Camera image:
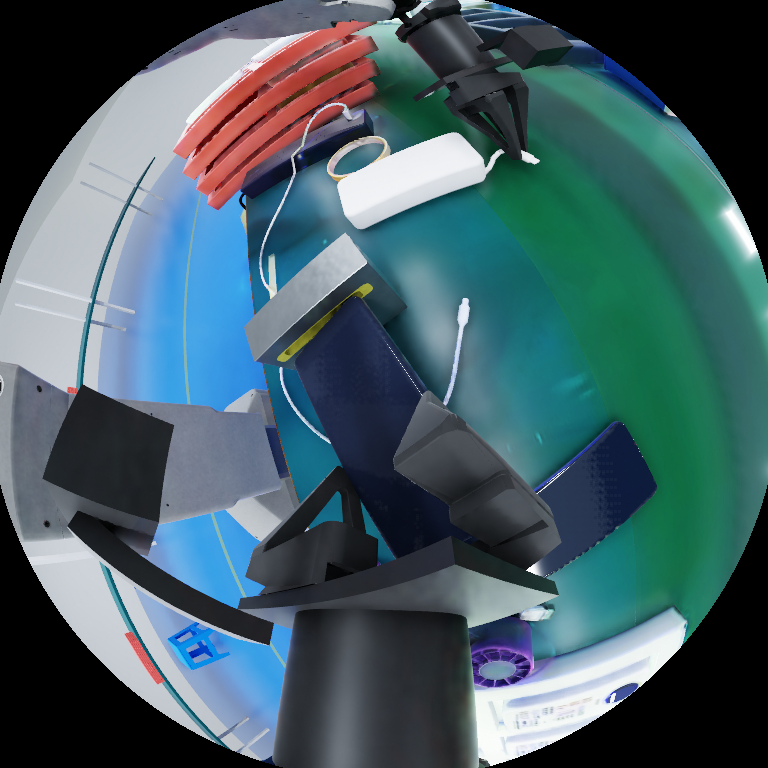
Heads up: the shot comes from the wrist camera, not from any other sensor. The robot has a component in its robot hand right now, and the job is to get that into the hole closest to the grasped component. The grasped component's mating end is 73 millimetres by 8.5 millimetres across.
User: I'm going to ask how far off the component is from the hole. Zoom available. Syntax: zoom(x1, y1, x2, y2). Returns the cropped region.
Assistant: zoom(260, 200, 600, 540)
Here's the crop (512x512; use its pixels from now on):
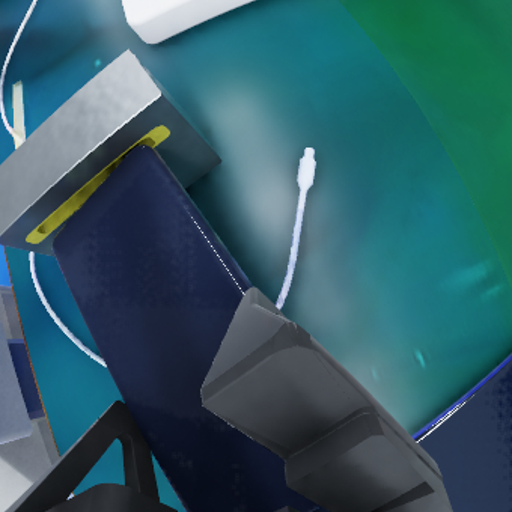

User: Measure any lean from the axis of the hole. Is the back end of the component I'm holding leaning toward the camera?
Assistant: Yes.

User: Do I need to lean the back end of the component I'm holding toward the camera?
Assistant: No.

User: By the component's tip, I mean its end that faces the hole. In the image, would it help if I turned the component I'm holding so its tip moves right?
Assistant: Yes

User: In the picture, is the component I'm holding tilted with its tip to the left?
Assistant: Yes

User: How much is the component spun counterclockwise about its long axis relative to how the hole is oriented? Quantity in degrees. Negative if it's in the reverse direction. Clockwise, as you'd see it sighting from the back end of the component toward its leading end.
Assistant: 7

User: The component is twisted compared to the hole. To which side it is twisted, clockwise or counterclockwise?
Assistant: Counterclockwise

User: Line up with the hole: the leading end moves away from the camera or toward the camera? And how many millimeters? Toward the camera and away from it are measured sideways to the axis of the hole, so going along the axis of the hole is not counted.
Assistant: toward, 3 mm

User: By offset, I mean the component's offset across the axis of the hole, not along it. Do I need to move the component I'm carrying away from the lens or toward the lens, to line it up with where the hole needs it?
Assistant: I need to move it toward the lens.

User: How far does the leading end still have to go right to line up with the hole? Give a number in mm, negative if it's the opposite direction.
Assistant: 0

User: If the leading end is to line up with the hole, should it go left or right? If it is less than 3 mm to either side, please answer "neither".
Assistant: neither
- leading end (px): [96, 195]
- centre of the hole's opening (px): [92, 188]
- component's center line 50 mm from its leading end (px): [141, 276]
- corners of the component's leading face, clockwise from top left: [137, 141], [148, 147], [61, 242], [49, 239]
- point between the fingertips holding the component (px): [188, 361]
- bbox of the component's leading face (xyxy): [49, 141, 148, 242]
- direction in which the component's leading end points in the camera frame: [-0.49, -0.78, 0.39]
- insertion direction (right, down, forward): [-0.47, -0.83, 0.29]
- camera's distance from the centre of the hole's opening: 20.0 cm
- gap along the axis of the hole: 3 mm
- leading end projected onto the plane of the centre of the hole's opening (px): [93, 190]
